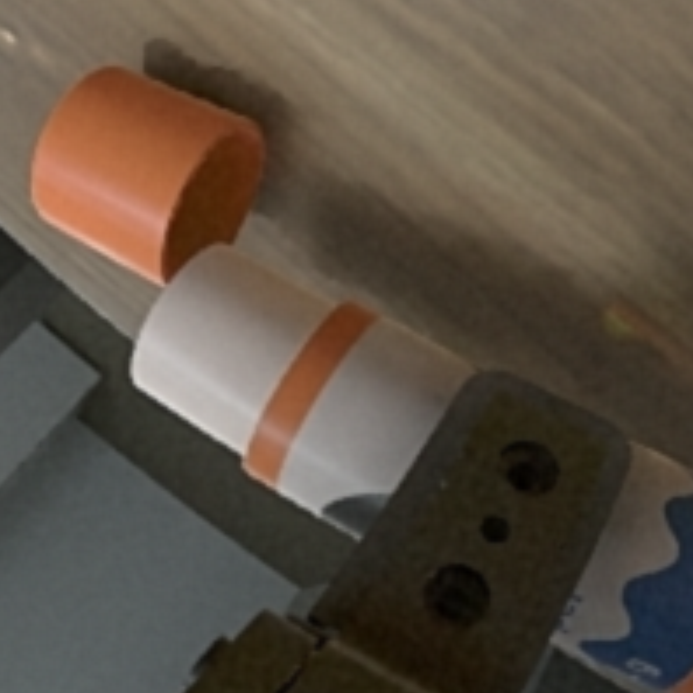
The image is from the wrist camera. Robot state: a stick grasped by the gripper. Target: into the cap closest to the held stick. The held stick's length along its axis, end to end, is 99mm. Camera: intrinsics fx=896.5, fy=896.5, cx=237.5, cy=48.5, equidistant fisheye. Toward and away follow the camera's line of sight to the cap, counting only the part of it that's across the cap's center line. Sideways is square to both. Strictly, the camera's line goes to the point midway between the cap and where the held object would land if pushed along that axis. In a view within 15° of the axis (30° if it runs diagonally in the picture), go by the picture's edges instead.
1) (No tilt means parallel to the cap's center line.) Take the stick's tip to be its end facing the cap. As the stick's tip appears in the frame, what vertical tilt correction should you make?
Tip tilted down
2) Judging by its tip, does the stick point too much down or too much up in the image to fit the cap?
up
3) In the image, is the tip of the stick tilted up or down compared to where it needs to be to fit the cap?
up
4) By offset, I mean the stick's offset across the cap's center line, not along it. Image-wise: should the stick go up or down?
Up
